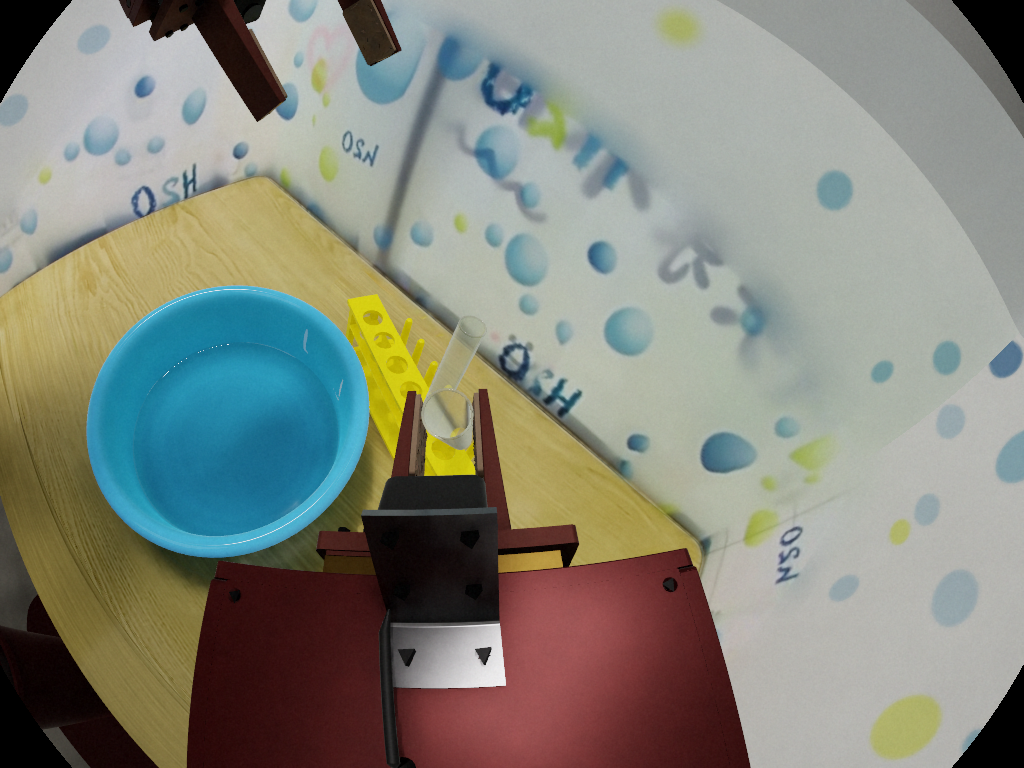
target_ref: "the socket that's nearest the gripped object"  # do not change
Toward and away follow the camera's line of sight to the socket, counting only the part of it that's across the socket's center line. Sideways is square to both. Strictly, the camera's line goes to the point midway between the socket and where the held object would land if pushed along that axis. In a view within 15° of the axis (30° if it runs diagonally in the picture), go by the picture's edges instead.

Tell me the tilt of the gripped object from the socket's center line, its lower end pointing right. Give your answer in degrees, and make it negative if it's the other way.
+3
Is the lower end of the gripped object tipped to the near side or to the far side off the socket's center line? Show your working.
Lower end at (460, 438)
50 mm back along its center line: (458, 435)
If it were straight, that would be at (479, 408)
The difference has a component of 28.3 px to the near side
At about 1.07 px/mm, that's 28.3 / 1.07 = 26.4 mm
Its upper end leans asin(26.4 / 50) = 32° that way, so its lower end points to the far side
Answer: far side
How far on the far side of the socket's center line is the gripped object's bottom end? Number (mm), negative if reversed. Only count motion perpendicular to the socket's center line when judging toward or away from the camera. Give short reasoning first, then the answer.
Lower end at (460, 438), socket at (443, 448)
Gap along the axis ≈ 9.6 mm
Pushed straight in, it lands at (457, 443)
Its miss has a component of 11.5 px to the far side
Scale that way ≈ 0.97 px/mm
Offset = 11.5 / 0.97 = 11.9 mm
Answer: +11.9
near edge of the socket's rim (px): (437, 458)
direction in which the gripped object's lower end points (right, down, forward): [-0.10, 0.18, 0.98]
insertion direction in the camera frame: [-0.40, 0.57, 0.72]
